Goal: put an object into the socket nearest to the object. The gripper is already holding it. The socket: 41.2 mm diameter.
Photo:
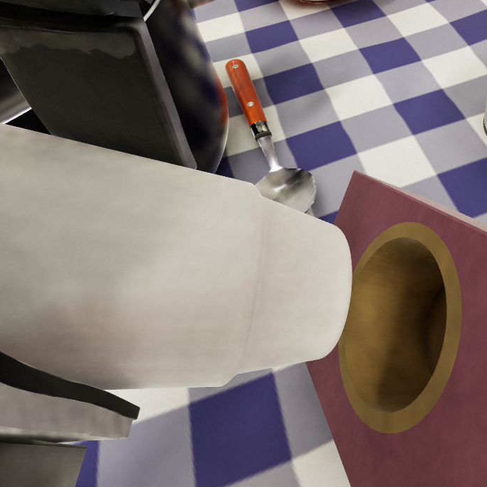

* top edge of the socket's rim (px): (400, 237)
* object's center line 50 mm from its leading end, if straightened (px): (54, 232)
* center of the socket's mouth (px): (386, 319)
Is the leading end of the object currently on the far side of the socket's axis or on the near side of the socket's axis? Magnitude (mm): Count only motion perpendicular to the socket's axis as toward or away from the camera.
near side, 1 mm
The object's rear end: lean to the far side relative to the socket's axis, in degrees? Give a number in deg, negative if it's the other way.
5.9
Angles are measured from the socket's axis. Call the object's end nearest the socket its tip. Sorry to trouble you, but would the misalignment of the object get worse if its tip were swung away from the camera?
No
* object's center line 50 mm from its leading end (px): (56, 261)
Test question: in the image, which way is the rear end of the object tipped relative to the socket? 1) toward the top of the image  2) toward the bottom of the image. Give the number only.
2
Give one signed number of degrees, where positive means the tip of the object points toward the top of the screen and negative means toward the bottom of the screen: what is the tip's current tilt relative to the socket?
5.3
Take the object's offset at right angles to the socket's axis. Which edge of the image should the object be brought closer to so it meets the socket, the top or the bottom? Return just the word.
bottom
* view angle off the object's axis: 71.2°
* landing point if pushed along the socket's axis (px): (391, 303)
